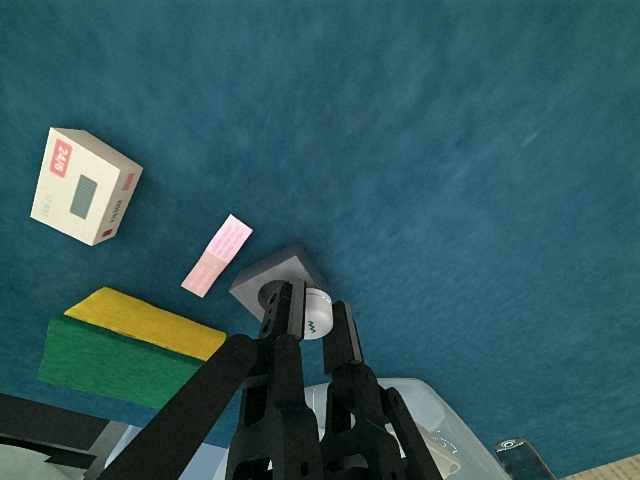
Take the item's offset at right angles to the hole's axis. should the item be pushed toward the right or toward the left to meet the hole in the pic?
toward the left
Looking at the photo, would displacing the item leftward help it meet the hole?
Yes
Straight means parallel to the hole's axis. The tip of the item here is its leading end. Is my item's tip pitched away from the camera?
No.
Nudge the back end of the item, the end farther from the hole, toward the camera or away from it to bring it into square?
Toward the camera
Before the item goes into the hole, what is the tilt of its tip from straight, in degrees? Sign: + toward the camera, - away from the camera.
+9°
